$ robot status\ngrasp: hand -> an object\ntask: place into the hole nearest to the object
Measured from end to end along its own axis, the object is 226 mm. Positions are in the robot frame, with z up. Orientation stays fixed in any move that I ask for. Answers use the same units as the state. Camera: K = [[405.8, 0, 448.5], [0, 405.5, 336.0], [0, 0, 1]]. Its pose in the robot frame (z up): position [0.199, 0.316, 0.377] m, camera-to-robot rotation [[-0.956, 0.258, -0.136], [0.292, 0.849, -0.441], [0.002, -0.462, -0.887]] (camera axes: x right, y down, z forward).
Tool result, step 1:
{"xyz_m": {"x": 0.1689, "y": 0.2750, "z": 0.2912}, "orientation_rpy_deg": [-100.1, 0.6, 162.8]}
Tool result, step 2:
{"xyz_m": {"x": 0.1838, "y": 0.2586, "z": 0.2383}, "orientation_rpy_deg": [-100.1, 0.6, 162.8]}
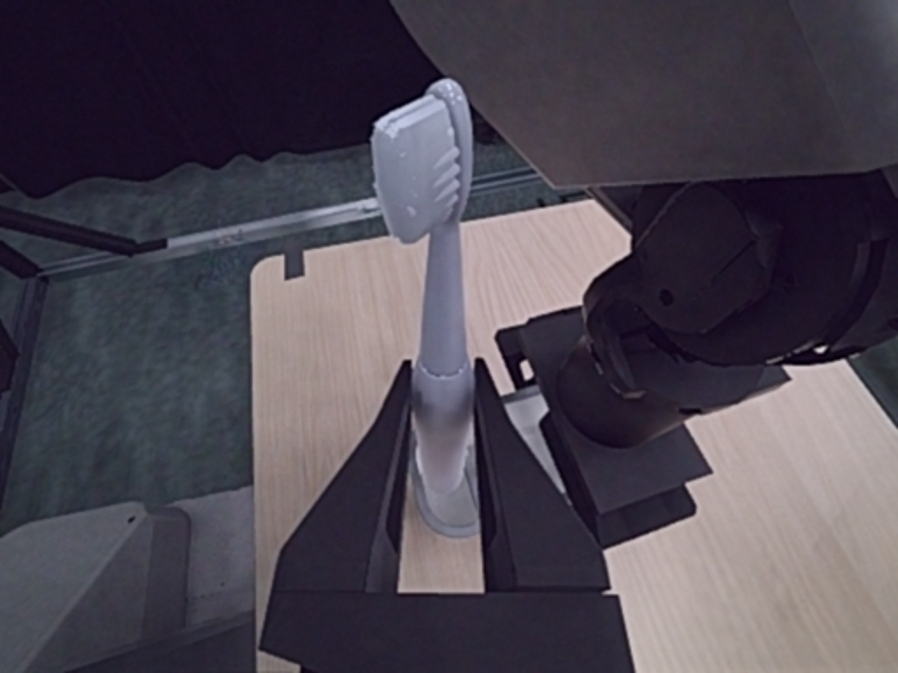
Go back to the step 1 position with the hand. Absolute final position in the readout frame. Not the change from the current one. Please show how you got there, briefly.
Now at {"x": 0.1838, "y": 0.2586, "z": 0.2383}
Move by {"x": -0.0149, "y": 0.0164, "z": 0.0529}
x: 0.1838 - 0.0149 = 0.1689
y: 0.2586 + 0.0164 = 0.2750
z: 0.2383 + 0.0529 = 0.2912
Answer: {"x": 0.1689, "y": 0.2750, "z": 0.2912}
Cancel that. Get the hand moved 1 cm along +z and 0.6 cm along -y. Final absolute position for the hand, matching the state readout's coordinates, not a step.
{"x": 0.1838, "y": 0.2526, "z": 0.2483}
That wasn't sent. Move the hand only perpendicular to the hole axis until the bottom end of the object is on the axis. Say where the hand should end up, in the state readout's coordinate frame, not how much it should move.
{"x": 0.1831, "y": 0.2569, "z": 0.2383}
